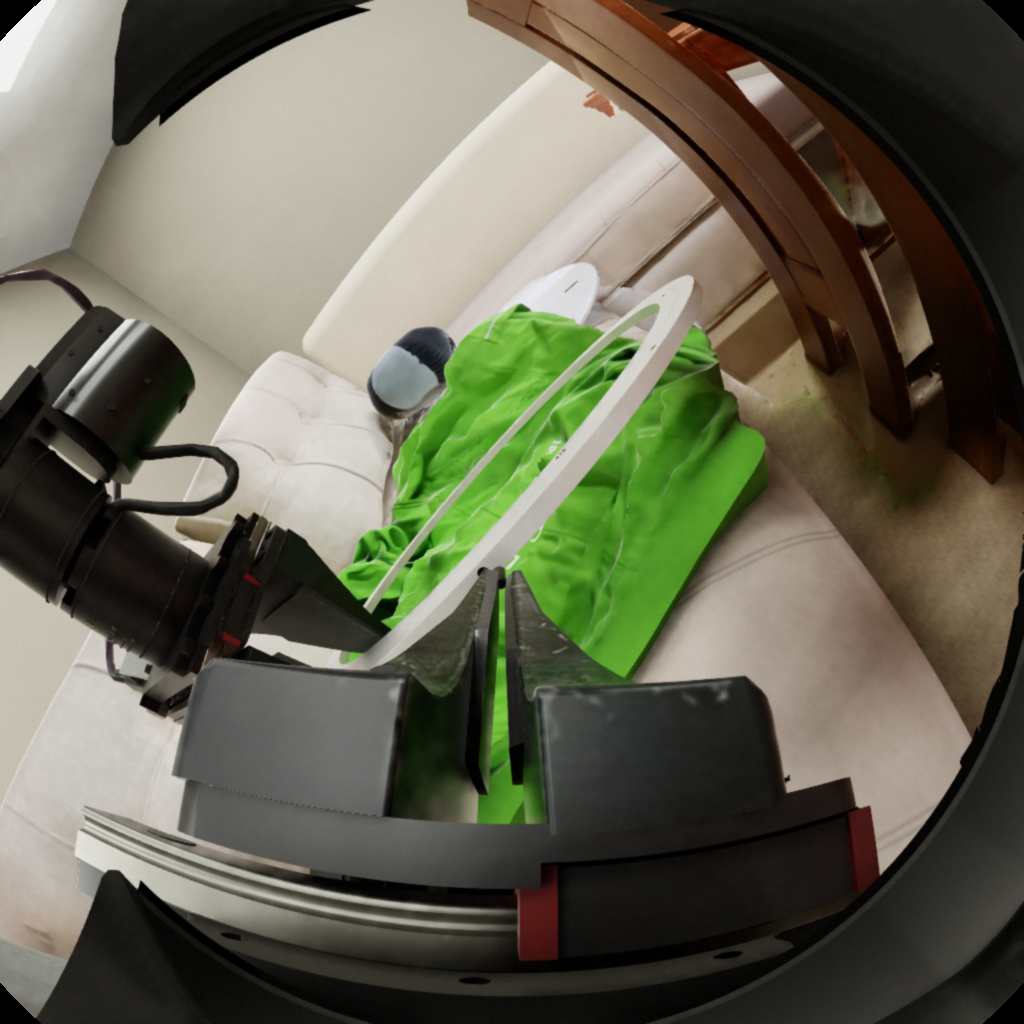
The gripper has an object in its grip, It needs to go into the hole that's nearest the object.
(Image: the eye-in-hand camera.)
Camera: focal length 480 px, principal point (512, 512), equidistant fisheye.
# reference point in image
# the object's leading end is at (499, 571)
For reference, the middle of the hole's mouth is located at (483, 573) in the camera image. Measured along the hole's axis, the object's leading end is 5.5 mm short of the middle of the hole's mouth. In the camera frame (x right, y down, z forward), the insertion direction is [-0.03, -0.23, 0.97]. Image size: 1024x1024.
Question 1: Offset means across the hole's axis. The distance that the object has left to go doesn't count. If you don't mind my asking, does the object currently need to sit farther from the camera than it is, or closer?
farther

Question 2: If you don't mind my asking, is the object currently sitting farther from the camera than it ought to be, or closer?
closer

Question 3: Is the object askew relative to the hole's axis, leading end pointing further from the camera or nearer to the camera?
nearer

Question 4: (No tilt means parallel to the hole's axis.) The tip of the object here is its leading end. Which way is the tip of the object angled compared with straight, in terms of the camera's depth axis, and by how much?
Toward the camera, 16°

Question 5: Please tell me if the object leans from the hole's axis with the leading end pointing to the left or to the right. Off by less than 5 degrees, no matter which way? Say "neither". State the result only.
neither

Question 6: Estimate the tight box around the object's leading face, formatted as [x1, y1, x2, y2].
[492, 566, 505, 576]

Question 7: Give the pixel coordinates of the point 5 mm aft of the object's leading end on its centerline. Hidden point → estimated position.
(499, 580)

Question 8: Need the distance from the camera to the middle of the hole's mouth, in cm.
16.5 cm

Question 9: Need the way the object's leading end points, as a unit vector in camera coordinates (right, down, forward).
[-0.05, -0.49, 0.87]

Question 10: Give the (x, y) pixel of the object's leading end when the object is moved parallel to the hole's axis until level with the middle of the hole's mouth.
(499, 565)

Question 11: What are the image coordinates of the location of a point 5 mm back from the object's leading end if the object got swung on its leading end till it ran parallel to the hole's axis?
(499, 576)
